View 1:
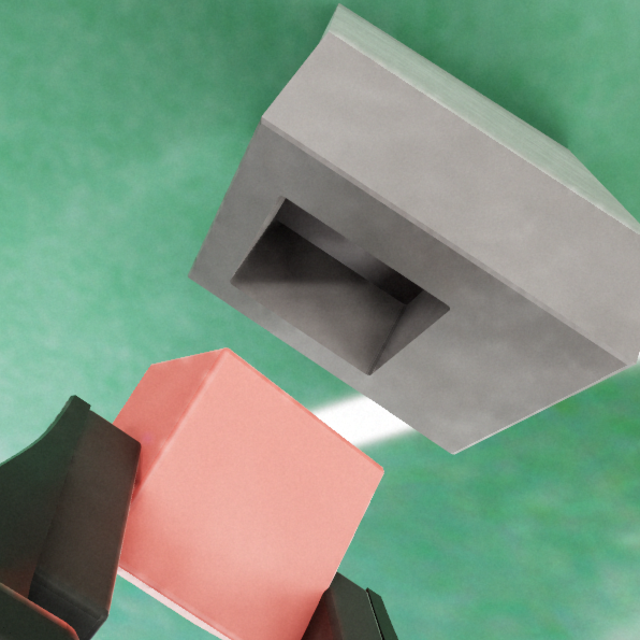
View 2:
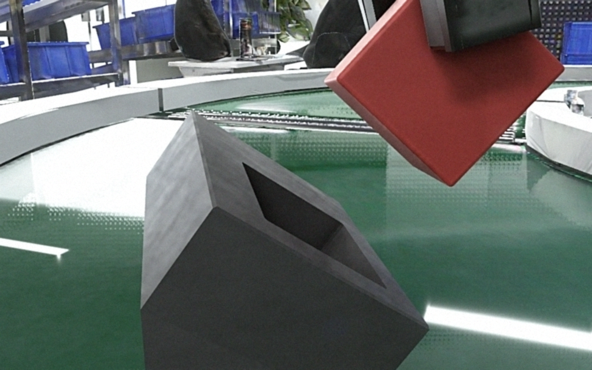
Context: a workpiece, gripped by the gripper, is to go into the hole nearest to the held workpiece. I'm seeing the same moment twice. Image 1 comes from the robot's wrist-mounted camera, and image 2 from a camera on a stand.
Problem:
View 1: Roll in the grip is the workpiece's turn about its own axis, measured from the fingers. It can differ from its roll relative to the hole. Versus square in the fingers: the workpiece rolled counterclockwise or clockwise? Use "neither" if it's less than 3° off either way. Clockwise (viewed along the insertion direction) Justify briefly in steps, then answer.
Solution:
Across its leading end, its midline runs from (184, 354) to (331, 465)
Square in the fingers, that would run from (181, 355) to (336, 465)
So it's rolled about 7° clockwise
Final answer: Clockwise

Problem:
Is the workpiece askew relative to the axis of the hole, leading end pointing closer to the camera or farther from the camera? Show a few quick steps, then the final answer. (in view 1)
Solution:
If it were straight, the workpiece would be seen about 67° from end-on
It's seen about 74° from end-on
Its rear end leans 74 - 67 = 7° farther from the camera, so its leading end points closer to the camera
Final answer: Closer

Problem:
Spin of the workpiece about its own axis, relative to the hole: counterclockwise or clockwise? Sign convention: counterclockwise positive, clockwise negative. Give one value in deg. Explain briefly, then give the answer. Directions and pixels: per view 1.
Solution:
Across its leading end, its midline runs from (184, 354) to (331, 465)
Matched to the hole, that would run from (177, 359) to (343, 464)
So it's rolled about 17° clockwise
Final answer: -17

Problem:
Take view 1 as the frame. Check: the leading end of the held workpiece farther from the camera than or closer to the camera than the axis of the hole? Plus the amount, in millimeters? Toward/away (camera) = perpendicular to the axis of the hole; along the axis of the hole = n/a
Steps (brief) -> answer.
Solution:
View 1: leading end at (260, 411), hole at (328, 294)
View 2: leading end at (380, 129), hole at (310, 221)
Let g be the gap along the axis, d the offset away from view 1's camera, and s the offset to the right in view 1
s ≈ 0.3 mm
In view 1 it looks 24.5 mm out along the axis: 0.84 g + 0.55 d = 24.5
In view 2 it looks 0.1 mm across the axis (right is positive): 0.85 d - 0.53 s = 0.1
Solving: g = 29.0 mm, d = 0.3 mm
Final answer: Farther, 0.3 mm
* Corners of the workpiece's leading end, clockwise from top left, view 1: (150, 362), (227, 344), (388, 469), (285, 462)
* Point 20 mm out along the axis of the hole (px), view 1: (282, 371)
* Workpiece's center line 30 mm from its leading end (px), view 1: (172, 565)
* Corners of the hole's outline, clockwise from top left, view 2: (241, 161), (342, 223), (388, 290), (265, 219)
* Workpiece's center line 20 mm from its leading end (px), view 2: (437, 68)
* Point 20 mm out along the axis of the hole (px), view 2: (357, 159)
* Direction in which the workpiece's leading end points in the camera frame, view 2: [-0.67, 0.73, 0.10]
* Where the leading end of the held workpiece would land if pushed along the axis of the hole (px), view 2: (310, 221)
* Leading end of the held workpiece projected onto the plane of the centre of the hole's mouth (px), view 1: (329, 295)

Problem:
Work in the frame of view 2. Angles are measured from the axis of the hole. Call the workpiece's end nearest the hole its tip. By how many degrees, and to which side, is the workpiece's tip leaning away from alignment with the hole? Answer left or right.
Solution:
6 degrees, left

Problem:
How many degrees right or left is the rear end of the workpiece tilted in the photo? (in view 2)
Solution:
6° right.
